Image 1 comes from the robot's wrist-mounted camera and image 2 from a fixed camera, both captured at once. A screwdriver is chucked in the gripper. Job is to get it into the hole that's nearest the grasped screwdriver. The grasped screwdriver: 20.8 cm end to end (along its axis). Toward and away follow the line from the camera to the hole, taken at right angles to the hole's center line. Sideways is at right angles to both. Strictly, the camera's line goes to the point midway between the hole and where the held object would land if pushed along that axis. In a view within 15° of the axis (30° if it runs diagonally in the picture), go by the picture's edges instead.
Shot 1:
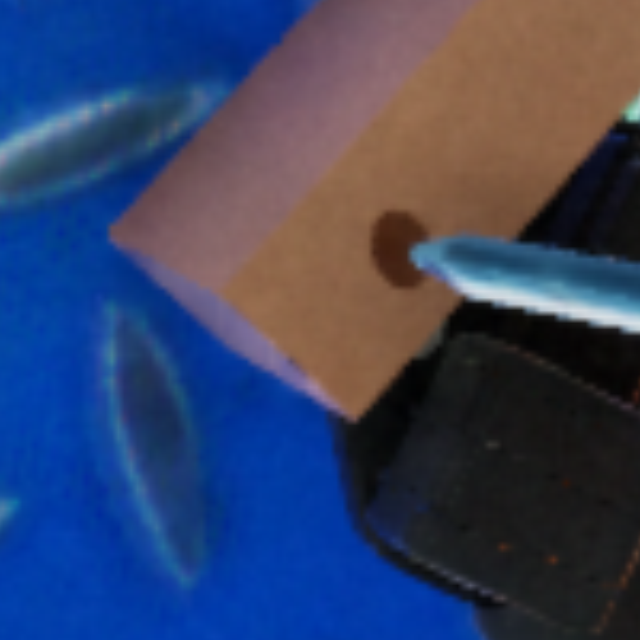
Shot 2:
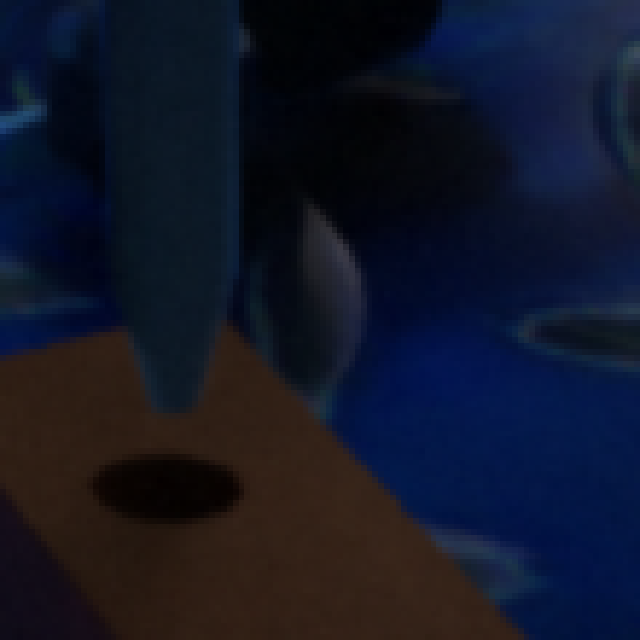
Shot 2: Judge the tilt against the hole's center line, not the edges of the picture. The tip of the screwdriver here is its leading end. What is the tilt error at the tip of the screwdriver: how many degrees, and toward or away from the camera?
11.3° away from the camera
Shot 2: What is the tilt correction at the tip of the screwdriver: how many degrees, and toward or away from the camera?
11.3° toward the camera
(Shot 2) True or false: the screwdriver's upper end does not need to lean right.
false
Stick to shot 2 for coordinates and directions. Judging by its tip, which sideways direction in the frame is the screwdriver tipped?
Right
